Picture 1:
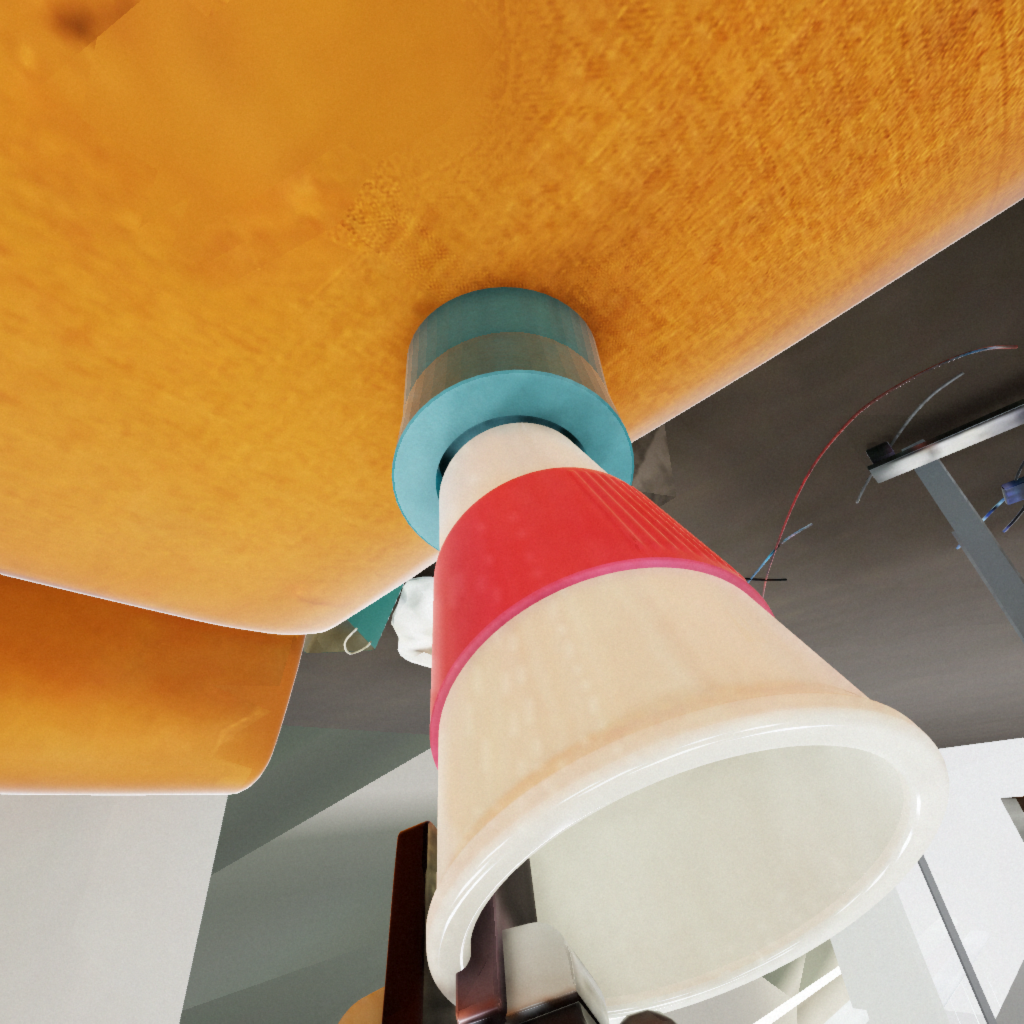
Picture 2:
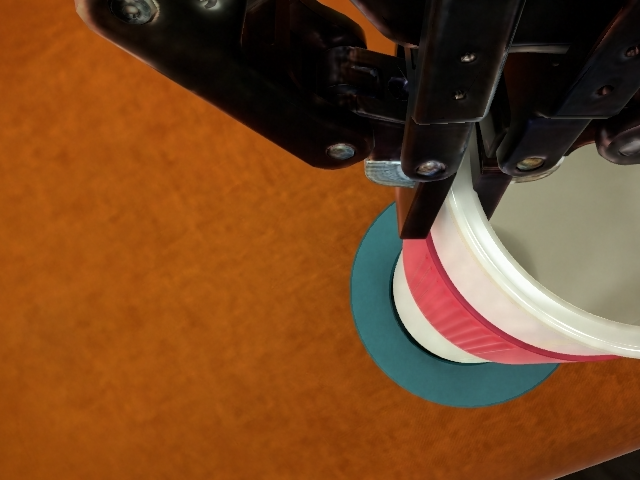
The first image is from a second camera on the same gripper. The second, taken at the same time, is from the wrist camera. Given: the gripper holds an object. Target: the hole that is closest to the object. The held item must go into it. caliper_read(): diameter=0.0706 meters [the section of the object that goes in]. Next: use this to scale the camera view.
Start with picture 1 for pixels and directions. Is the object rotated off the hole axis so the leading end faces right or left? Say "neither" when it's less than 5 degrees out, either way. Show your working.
Leading end at [516, 496]
50 mm back along its center line: [543, 556]
If it were straight, that would be at [526, 578]
The difference has a component of 19.0 px right
At about 2.76 px/mm, that's 19.0 / 2.76 = 6.9 mm
Its rear end leans asin(6.9 / 50) = 8° that way, so its leading end points left
So: left
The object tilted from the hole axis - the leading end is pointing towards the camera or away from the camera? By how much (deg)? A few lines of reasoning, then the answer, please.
Leading end at [516, 496]
50 mm back along its center line: [543, 556]
If it were straight, that would be at [526, 578]
The difference has a component of 17.2 px towards the camera
At about 1.92 px/mm, that's 17.2 / 1.92 = 9.0 mm
Its rear end leans asin(9.0 / 50) = 10° that way, so its leading end points away from the camera
So: away, 10 degrees
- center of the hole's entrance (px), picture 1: [514, 485]
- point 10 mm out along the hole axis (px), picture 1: [516, 498]
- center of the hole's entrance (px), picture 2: [463, 290]
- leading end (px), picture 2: [465, 289]
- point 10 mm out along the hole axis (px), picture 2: [465, 288]
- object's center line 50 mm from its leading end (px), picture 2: [497, 264]
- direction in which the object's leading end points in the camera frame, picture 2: [-0.03, 0.27, 0.96]
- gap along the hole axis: 8.2 mm
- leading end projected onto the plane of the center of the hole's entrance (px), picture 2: [464, 290]
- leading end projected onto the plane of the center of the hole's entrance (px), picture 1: [515, 485]
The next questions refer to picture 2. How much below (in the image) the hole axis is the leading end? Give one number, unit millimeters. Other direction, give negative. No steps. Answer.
0.0
